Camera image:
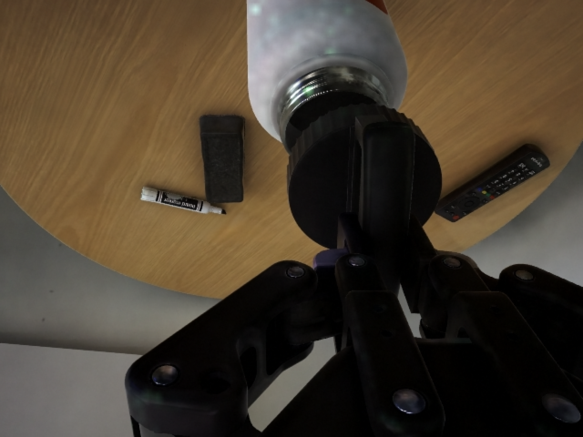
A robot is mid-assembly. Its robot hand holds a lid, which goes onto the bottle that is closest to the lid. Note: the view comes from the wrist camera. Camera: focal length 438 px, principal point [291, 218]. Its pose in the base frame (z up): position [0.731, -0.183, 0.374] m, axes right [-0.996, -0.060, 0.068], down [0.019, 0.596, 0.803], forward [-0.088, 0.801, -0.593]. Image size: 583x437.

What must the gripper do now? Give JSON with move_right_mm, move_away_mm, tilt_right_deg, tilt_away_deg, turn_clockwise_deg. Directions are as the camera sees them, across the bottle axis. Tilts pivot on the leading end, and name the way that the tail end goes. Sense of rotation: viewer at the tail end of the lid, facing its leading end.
{"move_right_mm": -6.9, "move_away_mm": 0.4, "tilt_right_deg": -2, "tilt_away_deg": 19, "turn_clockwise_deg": 0}
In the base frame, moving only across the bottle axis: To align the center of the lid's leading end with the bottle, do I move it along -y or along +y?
+y
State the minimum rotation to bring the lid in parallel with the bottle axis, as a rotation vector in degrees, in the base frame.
[-19, -4, 0]
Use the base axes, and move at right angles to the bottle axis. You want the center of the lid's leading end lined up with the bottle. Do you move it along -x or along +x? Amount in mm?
6.5 mm +x
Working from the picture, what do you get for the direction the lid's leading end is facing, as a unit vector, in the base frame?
[-0.07, 0.32, -0.94]
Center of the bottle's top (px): [336, 134]
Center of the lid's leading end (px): [357, 171]
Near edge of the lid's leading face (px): [344, 104]
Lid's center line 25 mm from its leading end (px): [365, 199]
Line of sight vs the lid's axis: 30°
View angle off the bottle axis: 44°
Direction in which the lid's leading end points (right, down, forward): [-0.02, -0.57, 0.82]
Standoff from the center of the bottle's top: 29.0 mm
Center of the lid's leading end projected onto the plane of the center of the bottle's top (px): [349, 130]
